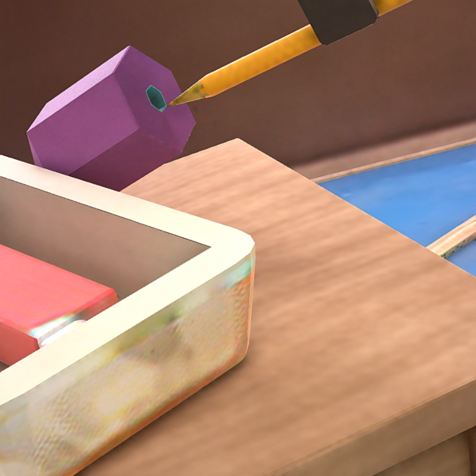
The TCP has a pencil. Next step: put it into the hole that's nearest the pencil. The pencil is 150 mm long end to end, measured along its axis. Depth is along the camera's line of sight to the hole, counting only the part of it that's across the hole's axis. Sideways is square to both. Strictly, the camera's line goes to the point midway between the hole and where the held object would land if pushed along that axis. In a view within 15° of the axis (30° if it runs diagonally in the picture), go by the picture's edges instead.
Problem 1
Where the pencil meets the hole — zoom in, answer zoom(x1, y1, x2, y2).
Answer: zoom(120, 50, 230, 160)
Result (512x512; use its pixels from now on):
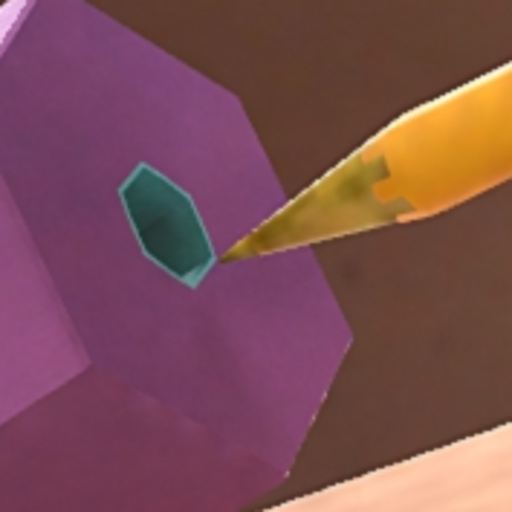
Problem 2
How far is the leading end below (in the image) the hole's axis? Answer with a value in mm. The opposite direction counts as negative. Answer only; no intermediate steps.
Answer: 4.7
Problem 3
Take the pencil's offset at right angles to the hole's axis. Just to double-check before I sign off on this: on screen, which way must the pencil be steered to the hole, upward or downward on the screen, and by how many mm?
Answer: Upward, 4.7 mm
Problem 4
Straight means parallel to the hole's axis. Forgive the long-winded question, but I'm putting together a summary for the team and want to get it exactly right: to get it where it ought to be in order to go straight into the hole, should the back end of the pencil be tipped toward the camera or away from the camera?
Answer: Toward
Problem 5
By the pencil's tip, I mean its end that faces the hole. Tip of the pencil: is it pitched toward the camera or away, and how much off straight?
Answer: Toward, 6°
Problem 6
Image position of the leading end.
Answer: x=220, y=261
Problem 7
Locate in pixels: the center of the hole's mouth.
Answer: x=167, y=225
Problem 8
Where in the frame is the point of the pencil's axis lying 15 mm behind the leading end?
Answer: x=375, y=185
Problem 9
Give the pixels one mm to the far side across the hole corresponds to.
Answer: 6.1
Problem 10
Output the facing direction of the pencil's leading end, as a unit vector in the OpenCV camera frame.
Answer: [-0.85, 0.36, 0.39]
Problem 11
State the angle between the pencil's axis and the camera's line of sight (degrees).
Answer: 66
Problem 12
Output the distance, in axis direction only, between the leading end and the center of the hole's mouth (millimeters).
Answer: 2.7
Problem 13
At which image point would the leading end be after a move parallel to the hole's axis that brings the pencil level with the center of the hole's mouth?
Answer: x=195, y=277
